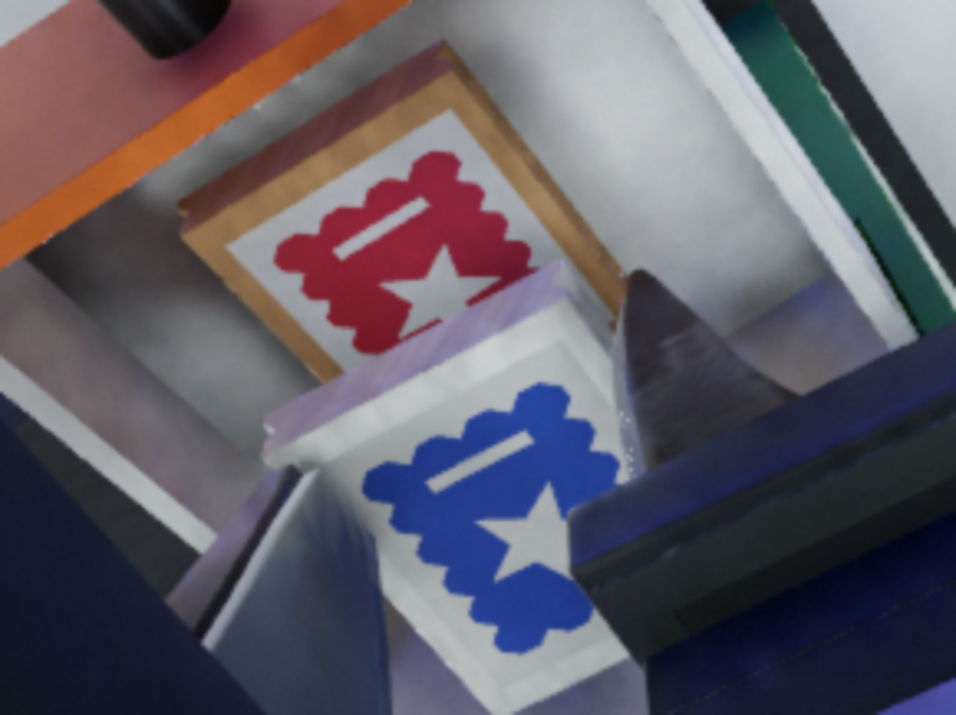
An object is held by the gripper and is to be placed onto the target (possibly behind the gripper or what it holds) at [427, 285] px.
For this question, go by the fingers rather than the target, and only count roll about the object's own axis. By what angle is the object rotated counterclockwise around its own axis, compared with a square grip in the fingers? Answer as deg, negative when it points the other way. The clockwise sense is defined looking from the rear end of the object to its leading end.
-1
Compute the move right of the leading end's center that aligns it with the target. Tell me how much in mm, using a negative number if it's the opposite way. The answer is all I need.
-4.2
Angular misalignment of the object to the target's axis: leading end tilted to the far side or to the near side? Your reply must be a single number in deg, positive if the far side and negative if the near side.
5
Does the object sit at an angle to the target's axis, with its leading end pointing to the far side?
yes
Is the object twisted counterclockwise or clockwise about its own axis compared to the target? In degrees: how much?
0°
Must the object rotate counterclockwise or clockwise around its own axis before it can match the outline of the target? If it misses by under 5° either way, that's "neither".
neither
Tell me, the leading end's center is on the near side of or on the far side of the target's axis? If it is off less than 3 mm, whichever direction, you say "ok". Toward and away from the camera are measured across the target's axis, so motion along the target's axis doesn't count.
far side
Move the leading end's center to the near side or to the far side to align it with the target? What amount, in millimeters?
near side, 8.3 mm
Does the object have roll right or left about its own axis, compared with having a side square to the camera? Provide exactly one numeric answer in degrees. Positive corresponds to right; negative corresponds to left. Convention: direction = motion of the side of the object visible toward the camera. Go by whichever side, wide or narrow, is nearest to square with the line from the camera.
-25
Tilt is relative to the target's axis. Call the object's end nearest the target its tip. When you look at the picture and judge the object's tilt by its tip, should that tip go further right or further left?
The tip should go further left.
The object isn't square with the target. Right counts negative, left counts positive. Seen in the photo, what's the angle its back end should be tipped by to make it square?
-6°
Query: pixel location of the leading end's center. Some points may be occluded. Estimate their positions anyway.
(525, 482)
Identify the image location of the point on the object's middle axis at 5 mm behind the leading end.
(529, 517)
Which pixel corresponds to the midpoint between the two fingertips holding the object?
(464, 412)
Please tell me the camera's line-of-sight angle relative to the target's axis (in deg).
40°
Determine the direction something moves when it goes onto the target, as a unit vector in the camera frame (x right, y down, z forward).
[-0.24, -0.55, 0.80]
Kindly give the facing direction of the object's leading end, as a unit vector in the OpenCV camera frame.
[-0.13, -0.50, 0.85]
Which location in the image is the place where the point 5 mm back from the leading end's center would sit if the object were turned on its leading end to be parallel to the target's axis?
(535, 519)
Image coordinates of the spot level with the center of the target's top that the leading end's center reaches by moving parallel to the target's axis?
(482, 333)
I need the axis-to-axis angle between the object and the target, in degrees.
8°
